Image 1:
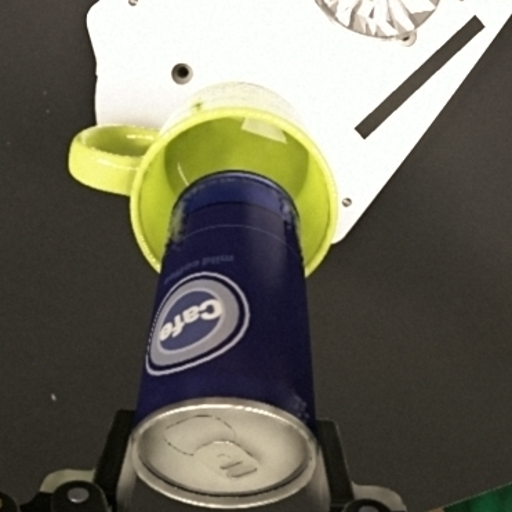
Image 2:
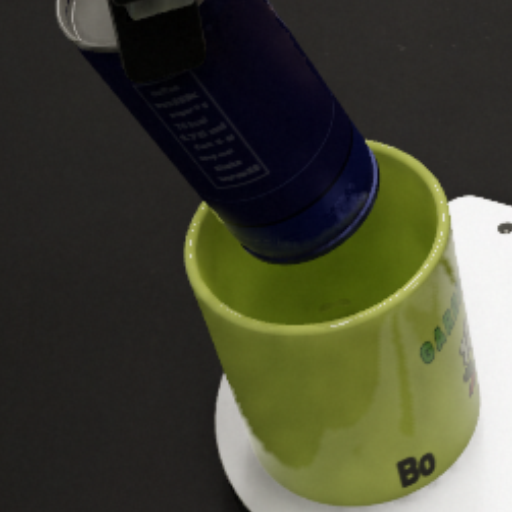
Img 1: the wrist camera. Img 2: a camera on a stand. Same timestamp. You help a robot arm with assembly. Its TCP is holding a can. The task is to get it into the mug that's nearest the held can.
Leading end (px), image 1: (235, 224)
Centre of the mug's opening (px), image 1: (234, 211)
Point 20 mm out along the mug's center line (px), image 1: (233, 229)
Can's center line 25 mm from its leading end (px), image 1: (233, 266)
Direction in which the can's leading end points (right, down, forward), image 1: [0.04, -0.66, 0.75]
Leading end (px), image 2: (307, 198)
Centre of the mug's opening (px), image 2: (315, 229)
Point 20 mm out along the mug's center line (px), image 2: (303, 185)
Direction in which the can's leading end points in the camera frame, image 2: [0.40, 0.54, 0.74]
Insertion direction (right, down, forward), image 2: [0.16, 0.66, 0.73]
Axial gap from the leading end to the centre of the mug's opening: 14.4 mm
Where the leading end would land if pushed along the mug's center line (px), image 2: (315, 230)
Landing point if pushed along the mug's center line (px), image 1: (235, 212)
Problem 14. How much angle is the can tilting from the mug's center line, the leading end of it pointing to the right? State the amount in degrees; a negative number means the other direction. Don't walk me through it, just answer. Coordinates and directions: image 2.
15
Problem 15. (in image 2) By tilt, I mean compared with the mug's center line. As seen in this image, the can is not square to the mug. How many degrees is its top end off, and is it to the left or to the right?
15 degrees, to the left
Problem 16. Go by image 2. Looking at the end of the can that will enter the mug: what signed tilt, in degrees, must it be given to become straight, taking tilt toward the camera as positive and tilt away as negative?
3°
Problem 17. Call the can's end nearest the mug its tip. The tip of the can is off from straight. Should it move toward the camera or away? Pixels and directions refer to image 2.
toward
